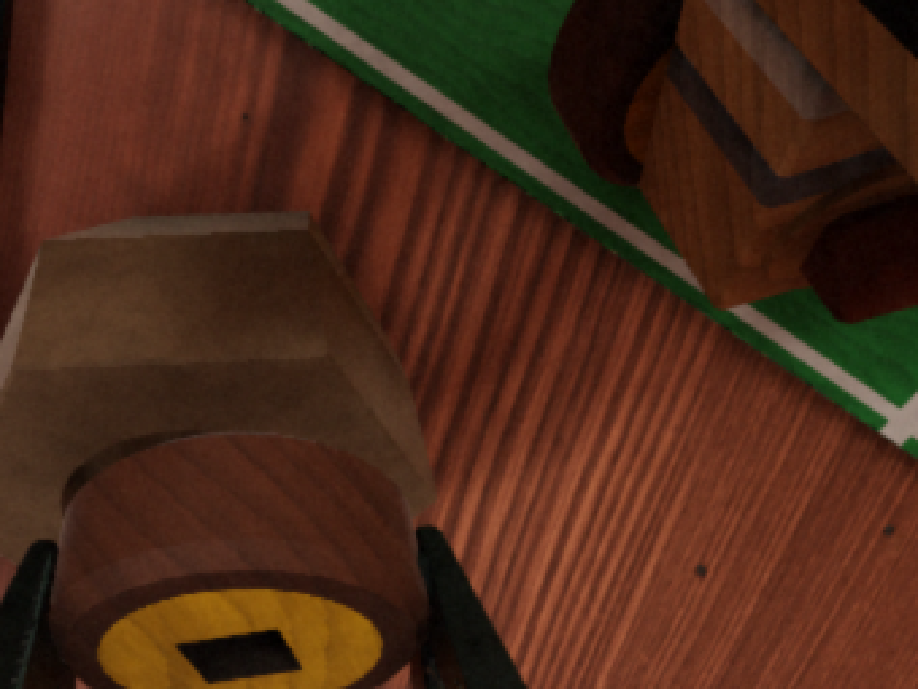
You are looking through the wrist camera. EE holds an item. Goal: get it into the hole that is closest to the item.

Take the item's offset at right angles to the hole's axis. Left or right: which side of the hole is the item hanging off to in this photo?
right
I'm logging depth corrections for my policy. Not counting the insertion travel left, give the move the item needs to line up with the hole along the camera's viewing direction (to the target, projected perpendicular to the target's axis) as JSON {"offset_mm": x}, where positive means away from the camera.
{"offset_mm": 32.0}
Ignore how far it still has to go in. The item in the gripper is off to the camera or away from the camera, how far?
To the camera, 32.0 mm.
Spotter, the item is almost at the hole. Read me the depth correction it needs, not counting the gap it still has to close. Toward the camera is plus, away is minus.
-32.0 mm
